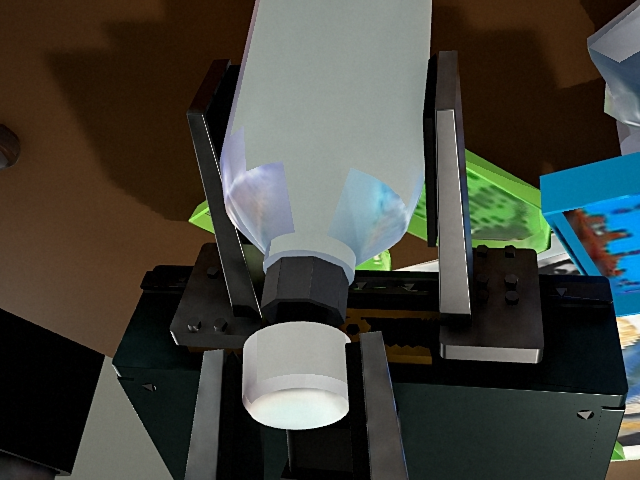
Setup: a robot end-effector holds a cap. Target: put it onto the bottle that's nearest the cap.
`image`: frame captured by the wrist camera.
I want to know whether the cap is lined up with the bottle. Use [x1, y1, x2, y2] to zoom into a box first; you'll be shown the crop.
[210, 260, 380, 430]
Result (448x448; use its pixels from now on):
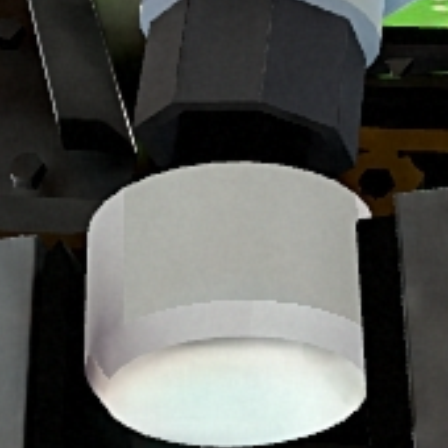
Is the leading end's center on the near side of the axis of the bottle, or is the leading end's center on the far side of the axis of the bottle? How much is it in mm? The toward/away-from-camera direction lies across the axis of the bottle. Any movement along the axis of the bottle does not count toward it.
5 mm to the far side
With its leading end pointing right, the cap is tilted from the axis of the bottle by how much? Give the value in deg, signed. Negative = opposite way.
-8.5
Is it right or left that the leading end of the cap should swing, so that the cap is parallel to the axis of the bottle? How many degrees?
8.5° right
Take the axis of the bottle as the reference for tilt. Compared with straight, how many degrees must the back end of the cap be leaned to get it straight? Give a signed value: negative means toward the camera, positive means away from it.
+7.7°
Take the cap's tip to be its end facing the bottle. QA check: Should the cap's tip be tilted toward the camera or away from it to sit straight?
The tip should be tilted 7.7° toward the camera.
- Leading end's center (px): (231, 235)
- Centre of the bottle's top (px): (243, 148)
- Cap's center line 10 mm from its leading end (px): (234, 356)
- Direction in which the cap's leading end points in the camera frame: [-0.04, -0.79, 0.61]
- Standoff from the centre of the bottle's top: 5 mm
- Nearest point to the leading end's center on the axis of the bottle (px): (234, 212)
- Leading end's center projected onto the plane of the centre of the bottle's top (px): (240, 173)
